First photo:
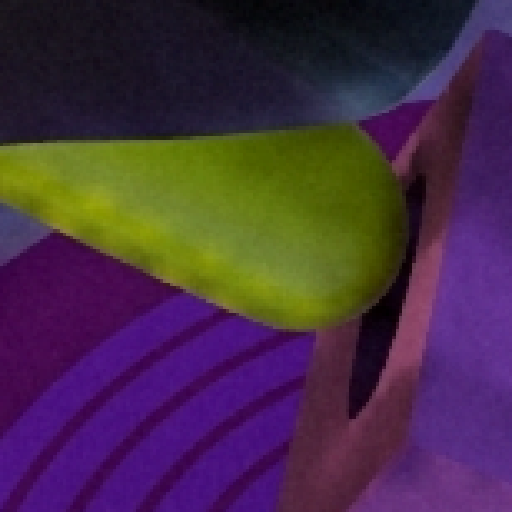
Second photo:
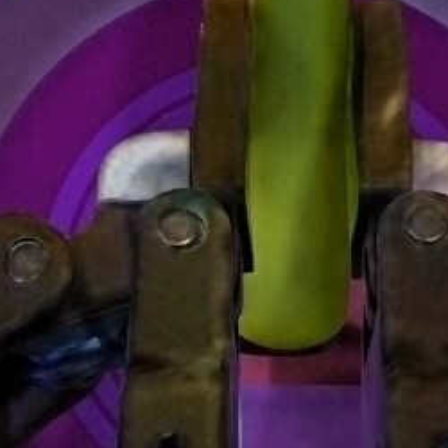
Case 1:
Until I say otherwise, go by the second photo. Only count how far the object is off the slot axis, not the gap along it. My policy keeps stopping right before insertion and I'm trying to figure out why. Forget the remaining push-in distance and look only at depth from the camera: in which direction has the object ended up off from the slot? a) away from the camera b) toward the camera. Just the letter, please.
b

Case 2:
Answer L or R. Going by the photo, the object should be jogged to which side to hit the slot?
L

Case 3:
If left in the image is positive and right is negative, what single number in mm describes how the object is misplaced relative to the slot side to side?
-1.9 mm
